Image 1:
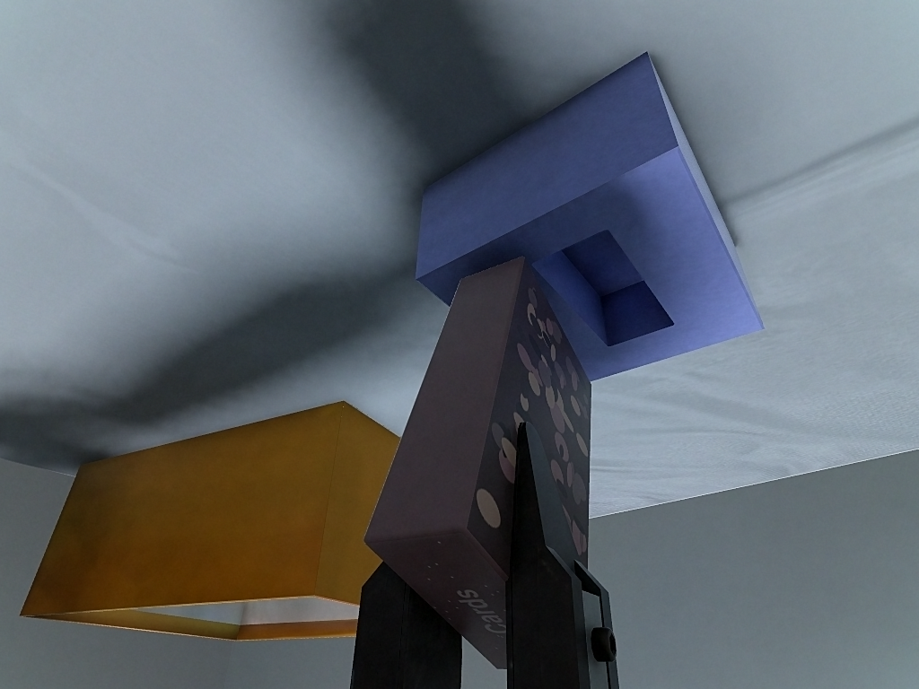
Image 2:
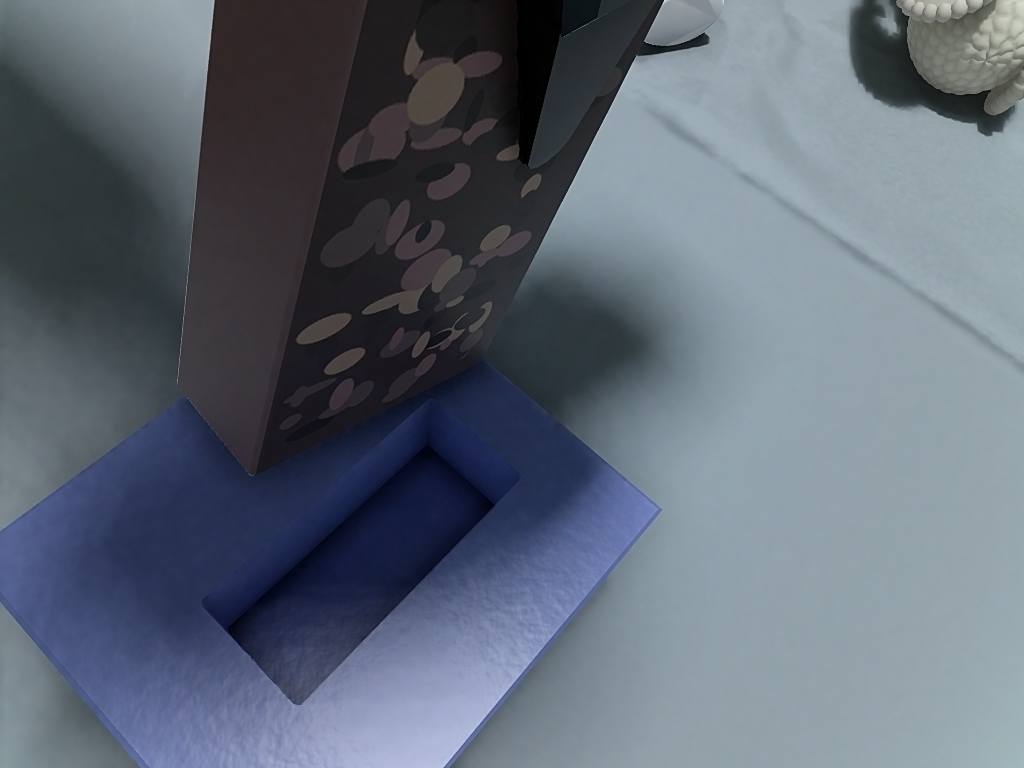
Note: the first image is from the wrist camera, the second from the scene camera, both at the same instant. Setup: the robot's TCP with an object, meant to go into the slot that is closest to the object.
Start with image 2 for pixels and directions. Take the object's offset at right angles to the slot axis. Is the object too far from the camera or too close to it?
Too far from the camera, by 27.1 mm.

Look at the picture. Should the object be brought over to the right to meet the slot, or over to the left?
right

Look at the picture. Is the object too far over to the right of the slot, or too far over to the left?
left

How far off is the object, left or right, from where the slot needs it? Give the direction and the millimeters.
2.1 mm left

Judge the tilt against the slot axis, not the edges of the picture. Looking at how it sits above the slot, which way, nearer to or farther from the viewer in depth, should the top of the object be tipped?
Toward the viewer

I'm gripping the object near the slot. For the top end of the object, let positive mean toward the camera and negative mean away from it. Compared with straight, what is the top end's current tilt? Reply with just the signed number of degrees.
-11

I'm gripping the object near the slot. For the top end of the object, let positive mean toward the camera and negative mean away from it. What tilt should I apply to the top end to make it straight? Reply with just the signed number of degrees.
11

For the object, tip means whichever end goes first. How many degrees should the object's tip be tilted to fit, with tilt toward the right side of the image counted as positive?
16°

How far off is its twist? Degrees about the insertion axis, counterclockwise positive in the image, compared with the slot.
-6
